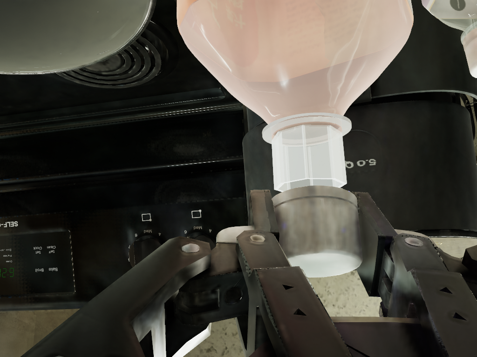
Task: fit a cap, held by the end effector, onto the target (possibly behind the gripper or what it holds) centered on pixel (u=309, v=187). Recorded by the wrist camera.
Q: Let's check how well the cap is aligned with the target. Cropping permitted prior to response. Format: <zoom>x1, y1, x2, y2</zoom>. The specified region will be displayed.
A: <zoom>220, 170, 390, 340</zoom>
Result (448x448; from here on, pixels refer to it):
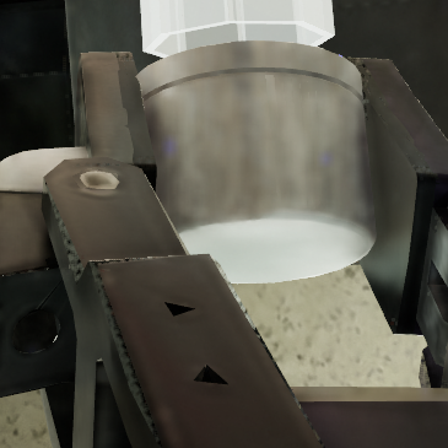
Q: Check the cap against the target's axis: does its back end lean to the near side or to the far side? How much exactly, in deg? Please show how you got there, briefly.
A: If it were straight, the cap would be seen about 78° from end-on
It's seen about 65° from end-on
Its back end leans 78 - 65 = 13° to the near side, so its leading end points to the far side
Answer: 13 degrees to the near side
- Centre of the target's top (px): x=236, y=44
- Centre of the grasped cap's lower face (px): x=241, y=88
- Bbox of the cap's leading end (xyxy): [126, 35, 360, 133]
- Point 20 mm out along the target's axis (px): x=247, y=187
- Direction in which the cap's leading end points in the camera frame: [0.00, -0.88, 0.48]
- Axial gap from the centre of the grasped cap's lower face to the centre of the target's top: 6.7 mm
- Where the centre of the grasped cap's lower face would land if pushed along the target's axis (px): x=238, y=41
